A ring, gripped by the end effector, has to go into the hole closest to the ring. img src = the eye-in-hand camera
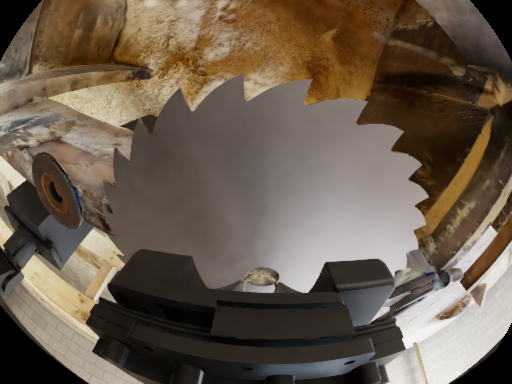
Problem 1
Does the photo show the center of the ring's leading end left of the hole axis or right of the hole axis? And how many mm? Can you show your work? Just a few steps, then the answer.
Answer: Leading end at x=259, y=287, hole at x=262, y=277
Gap along the axis ≈ 12.1 mm
Pushed straight in, it lands at x=260, y=275
Its miss has a component of 1.9 px left
Scale that way ≈ 1.15 px/mm
Offset = 1.9 / 1.15 = 1.7 mm
Answer: 1.7 mm left

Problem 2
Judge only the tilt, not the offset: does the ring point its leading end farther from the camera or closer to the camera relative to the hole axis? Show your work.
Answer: If it were straight, the ring would be seen about 59° from end-on
It's seen about 39° from end-on
Its rear end leans 59 - 39 = 20° closer to the camera, so its leading end points farther from the camera
Answer: Farther
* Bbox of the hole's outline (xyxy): [244, 267, 279, 286]
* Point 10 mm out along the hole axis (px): x=261, y=287
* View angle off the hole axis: 56°
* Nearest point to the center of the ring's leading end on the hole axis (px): x=261, y=289
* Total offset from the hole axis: 3.6 mm
